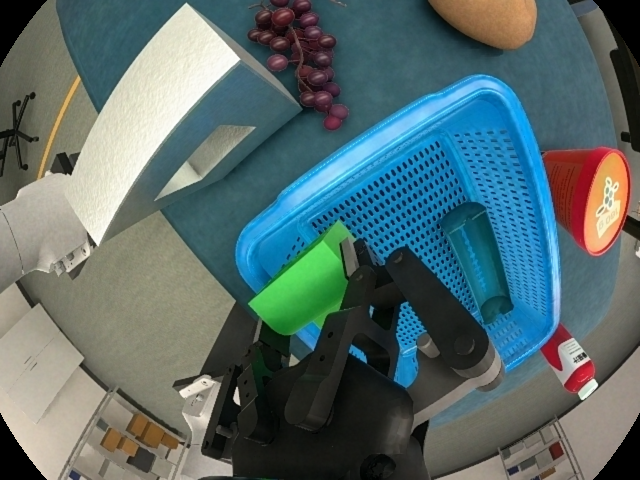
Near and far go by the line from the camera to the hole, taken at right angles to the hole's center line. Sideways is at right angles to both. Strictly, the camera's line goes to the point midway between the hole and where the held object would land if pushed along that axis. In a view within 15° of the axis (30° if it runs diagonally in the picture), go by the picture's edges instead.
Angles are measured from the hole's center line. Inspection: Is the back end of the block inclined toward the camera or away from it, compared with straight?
The back end is inclined 14° toward the camera.
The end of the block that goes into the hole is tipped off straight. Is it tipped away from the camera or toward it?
away
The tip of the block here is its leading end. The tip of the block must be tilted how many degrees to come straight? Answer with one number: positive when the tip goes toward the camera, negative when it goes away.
+14°
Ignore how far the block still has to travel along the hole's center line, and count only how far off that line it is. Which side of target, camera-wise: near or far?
Near.
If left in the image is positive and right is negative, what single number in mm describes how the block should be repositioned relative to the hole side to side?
+2.8 mm
